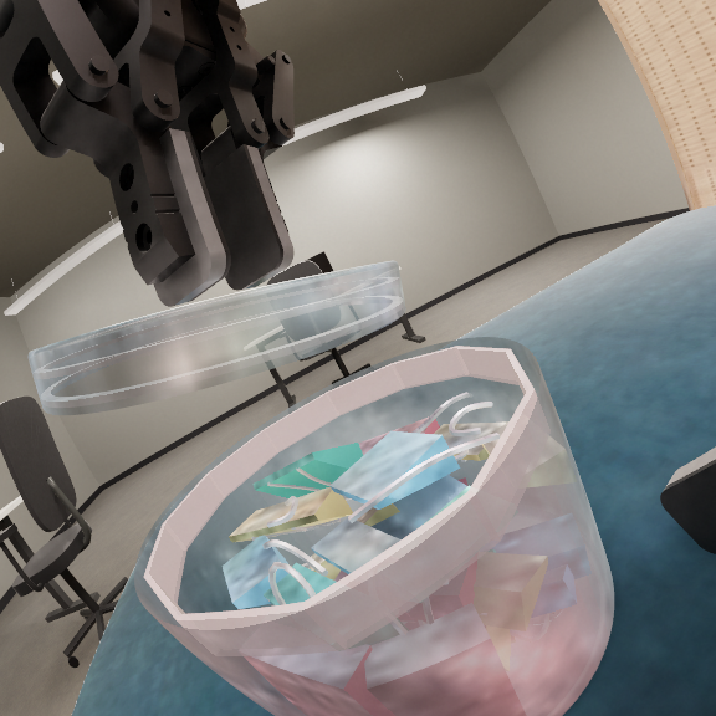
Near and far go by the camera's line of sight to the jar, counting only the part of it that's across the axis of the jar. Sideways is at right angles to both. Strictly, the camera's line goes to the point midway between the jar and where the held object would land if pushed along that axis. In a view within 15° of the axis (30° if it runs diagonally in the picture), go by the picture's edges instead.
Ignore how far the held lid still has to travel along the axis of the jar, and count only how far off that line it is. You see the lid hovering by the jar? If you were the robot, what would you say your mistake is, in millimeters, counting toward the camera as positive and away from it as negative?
-29.0 mm
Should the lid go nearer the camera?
Yes
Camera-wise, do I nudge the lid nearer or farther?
nearer
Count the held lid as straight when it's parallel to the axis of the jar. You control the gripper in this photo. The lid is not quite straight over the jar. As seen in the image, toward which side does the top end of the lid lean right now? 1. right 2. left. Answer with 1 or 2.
1
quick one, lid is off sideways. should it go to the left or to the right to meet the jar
to the right
